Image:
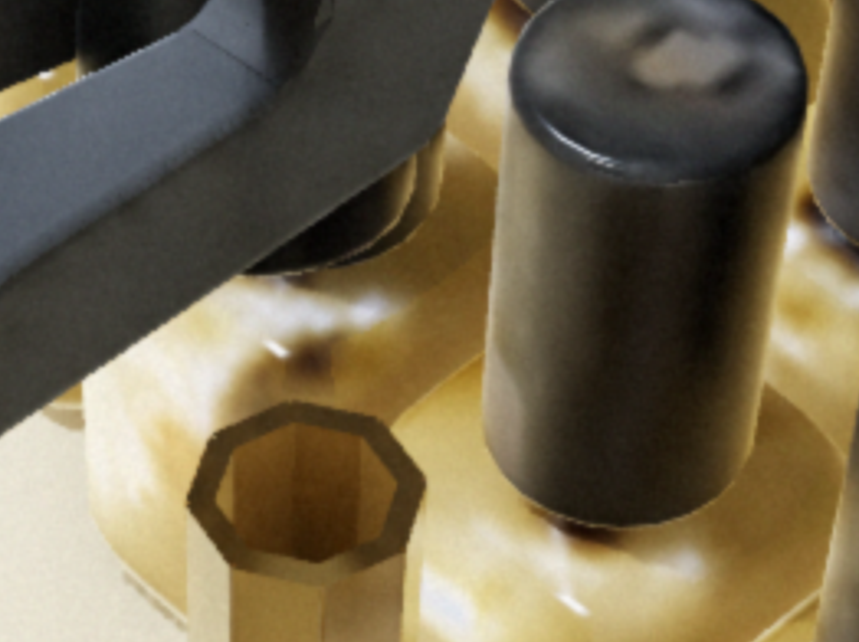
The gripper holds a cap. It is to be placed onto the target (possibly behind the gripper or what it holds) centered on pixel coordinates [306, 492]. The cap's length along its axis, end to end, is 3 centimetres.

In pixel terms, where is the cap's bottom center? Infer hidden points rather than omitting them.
[244, 180]
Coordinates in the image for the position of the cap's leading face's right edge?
[414, 186]
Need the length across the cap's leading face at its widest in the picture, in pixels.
339 px
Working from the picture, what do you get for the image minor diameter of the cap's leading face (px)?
206 px
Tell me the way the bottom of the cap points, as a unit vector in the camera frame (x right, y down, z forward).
[0.00, 0.72, 0.70]
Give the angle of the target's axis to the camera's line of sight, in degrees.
39°
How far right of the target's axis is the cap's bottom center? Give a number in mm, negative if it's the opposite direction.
-3.1
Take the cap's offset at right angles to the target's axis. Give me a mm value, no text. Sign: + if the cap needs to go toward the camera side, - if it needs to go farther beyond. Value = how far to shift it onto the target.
5.4
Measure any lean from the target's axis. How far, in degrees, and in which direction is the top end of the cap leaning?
2° to the right
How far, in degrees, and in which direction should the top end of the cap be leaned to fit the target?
2° to the left
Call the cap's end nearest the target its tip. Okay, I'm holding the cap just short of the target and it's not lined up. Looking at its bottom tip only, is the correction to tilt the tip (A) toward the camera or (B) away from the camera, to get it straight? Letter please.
B
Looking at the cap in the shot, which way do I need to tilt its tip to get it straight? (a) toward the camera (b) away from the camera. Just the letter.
b
